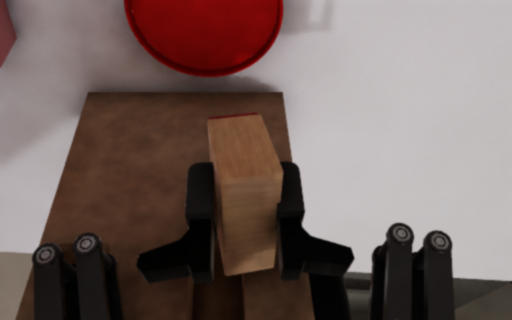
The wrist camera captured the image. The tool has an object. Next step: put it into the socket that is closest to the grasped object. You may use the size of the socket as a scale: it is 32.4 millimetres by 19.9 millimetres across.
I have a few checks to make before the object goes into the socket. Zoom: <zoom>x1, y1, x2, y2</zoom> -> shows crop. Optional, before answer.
<zoom>100, 60, 360, 320</zoom>
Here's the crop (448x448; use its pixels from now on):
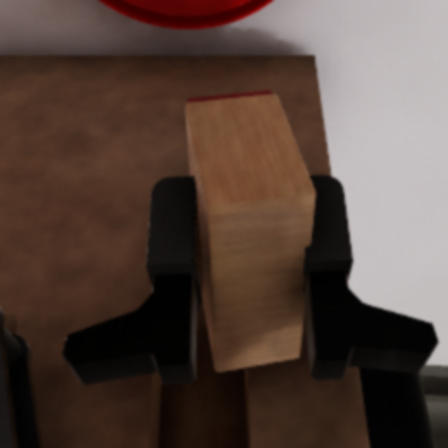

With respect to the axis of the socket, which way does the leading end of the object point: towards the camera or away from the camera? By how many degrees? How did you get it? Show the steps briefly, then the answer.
Leading end at (244, 306)
30 mm back along its center line: (244, 203)
If it were straight, that would be at (247, 228)
The difference has a component of 26.2 px away from the camera
At about 4.65 px/mm, that's 26.2 / 4.65 = 5.6 mm
Its tail end leans asin(5.6 / 30) = 11° that way, so its leading end points towards the camera
Answer: Towards, 11 degrees

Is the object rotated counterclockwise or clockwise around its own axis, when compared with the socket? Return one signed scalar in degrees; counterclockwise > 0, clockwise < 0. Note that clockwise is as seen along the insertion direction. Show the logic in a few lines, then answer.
Across its leading end, its midline runs from (204, 313) to (283, 300)
Matched to the socket, that would run from (204, 308) to (284, 305)
So it's rolled about 9° counterclockwise
Answer: 9

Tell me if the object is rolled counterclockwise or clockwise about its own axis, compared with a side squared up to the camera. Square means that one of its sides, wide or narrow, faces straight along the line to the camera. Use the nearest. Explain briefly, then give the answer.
Across its leading end, its midline runs from (204, 313) to (283, 300)
Square to the camera, that would run from (204, 307) to (284, 306)
So it's rolled about 11° counterclockwise
Answer: Counterclockwise

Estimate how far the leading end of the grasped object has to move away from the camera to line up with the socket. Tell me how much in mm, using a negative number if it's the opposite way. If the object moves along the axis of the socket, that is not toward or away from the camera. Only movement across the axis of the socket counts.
-11.8

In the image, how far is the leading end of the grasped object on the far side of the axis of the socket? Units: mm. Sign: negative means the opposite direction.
11.8

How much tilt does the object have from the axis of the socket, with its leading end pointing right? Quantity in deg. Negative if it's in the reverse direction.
1

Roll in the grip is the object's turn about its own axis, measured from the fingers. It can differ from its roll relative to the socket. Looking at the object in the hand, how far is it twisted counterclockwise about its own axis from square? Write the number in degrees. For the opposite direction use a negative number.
9

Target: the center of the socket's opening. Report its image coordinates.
(200, 379)

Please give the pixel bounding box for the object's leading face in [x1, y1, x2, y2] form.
[195, 249, 301, 374]

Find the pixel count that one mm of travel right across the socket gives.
4.8

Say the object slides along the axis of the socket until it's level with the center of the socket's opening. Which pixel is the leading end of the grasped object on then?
(243, 326)

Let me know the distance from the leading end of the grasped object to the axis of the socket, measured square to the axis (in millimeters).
15.2 mm
